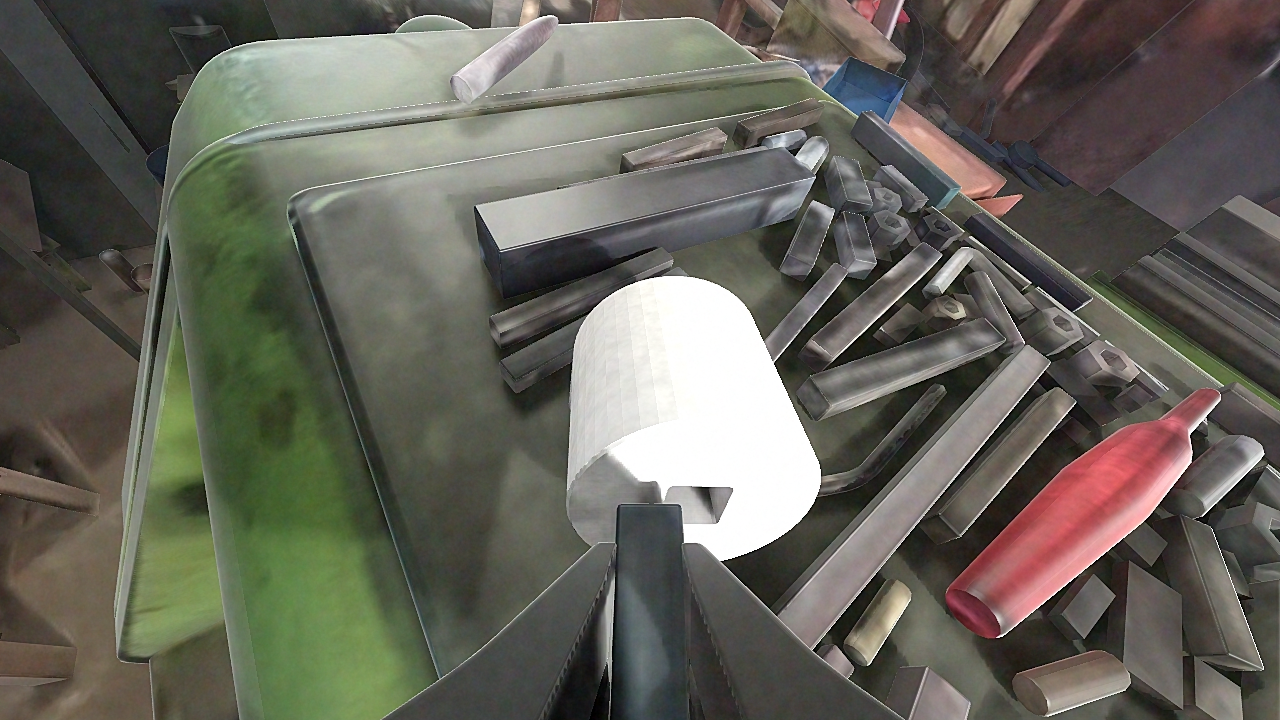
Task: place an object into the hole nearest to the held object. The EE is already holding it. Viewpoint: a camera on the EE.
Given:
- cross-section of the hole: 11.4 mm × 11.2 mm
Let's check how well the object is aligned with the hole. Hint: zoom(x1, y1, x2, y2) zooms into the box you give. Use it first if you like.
zoom(420, 280, 860, 720)
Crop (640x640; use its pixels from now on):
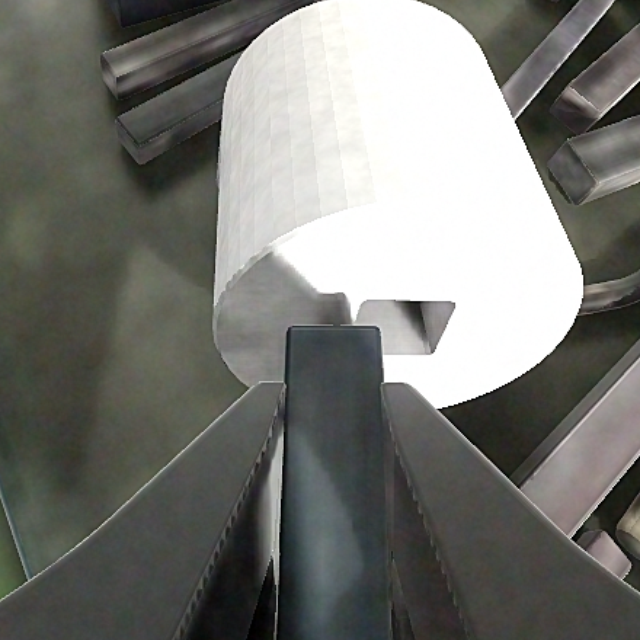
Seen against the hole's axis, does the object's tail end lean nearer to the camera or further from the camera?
further
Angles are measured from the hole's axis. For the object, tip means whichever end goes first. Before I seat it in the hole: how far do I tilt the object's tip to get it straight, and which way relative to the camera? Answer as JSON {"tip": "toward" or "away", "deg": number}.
{"tip": "away", "deg": 12.2}
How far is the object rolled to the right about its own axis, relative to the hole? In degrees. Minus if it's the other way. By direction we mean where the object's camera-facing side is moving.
-10.2
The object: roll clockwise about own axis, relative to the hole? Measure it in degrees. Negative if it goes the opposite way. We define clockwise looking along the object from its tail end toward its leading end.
-10.2
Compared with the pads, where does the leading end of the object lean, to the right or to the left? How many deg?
left, 0.1°
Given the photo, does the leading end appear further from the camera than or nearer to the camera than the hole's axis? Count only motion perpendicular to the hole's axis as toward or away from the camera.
nearer
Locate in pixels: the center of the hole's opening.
[399, 329]
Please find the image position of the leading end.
[333, 339]
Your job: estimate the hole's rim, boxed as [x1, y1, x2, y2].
[344, 298, 458, 355]
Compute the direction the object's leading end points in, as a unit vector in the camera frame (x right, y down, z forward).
[0.01, -0.80, 0.60]
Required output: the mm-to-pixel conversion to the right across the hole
8.5
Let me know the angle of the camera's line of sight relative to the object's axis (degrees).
71.0°
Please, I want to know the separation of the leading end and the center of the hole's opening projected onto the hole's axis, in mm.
4 mm
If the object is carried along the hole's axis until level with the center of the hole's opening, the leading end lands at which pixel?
[330, 309]
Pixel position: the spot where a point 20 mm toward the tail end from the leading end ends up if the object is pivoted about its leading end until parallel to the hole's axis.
[355, 548]
